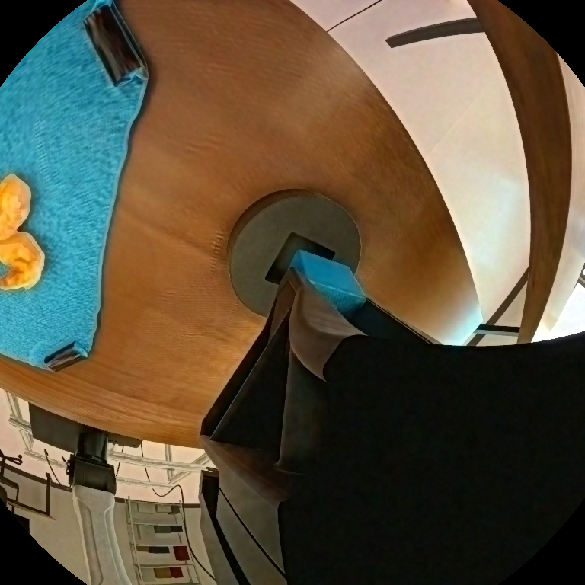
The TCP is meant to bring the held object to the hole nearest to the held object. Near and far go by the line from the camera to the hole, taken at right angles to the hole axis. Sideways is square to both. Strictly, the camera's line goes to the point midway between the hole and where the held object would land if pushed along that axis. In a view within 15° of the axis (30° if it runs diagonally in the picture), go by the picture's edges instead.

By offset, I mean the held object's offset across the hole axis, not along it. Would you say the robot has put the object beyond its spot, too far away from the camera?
No

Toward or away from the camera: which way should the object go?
Away from the camera

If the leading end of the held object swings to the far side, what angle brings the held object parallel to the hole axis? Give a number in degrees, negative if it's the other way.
-8

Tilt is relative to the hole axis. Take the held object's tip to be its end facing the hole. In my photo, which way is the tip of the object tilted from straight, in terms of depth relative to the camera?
Away from the camera

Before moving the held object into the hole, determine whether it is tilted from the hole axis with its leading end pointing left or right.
right

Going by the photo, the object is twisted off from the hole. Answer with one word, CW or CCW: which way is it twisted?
CCW

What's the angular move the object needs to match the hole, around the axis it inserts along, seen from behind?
8 degrees clockwise

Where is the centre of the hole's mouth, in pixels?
(301, 265)

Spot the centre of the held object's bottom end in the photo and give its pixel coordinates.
(312, 280)

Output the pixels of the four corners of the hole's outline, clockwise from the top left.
(291, 231), (336, 252), (309, 294), (263, 279)

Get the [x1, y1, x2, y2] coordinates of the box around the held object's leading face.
[276, 247, 349, 307]

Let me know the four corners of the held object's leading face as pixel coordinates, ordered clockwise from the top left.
(297, 247), (349, 266), (325, 307), (276, 294)

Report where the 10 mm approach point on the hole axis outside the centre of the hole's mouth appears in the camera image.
(307, 274)

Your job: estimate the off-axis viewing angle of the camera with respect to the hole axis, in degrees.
36 degrees

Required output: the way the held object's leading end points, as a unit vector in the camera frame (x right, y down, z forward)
[-0.10, -0.57, 0.82]

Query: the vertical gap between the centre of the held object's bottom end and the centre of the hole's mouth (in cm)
2.17 cm

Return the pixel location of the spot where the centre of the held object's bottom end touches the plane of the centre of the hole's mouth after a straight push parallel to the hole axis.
(298, 261)
